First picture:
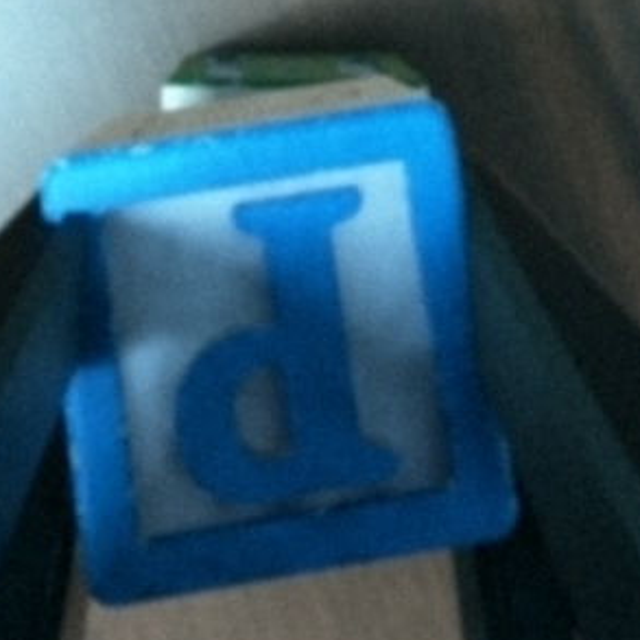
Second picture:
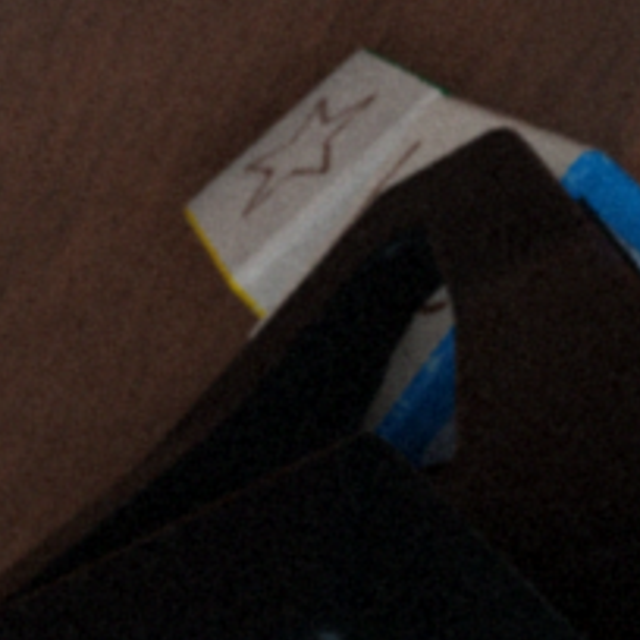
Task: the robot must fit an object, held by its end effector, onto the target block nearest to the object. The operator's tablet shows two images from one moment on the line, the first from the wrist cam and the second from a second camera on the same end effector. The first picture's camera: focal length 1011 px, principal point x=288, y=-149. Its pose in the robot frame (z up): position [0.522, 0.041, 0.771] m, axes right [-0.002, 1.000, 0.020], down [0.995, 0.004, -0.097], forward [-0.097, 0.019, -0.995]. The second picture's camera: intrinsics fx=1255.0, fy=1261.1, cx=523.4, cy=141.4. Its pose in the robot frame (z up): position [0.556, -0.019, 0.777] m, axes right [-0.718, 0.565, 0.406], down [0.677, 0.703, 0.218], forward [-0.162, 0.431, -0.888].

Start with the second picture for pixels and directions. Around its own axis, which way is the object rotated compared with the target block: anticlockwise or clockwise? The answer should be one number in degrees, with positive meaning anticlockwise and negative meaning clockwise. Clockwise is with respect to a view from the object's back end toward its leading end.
9
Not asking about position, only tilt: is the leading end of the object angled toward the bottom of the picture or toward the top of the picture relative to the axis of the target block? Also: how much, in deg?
Down, 2 degrees
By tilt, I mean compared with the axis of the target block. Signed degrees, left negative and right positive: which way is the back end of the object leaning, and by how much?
+3°
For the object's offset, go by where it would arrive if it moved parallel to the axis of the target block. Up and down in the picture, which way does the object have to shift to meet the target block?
Down
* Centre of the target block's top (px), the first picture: x=295, y=219
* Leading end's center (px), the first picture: x=272, y=248
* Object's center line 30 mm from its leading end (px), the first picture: x=274, y=345
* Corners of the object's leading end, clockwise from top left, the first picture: x=102, y=118, x=396, y=71, x=448, y=383, x=141, y=436
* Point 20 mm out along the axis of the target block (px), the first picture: x=301, y=276
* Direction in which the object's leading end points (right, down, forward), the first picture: [-0.02, 0.16, 0.99]
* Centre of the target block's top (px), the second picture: x=426, y=280
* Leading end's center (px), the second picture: x=450, y=299
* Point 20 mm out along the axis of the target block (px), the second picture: x=498, y=347
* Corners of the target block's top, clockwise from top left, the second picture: x=226, y=288, x=447, y=84, x=601, y=273, x=407, y=465
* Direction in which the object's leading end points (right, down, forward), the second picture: [-0.45, -0.17, 0.88]
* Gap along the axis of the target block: 0.0115 m
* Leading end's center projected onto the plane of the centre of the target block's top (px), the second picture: x=412, y=263
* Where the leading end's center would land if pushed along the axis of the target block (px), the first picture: x=272, y=218
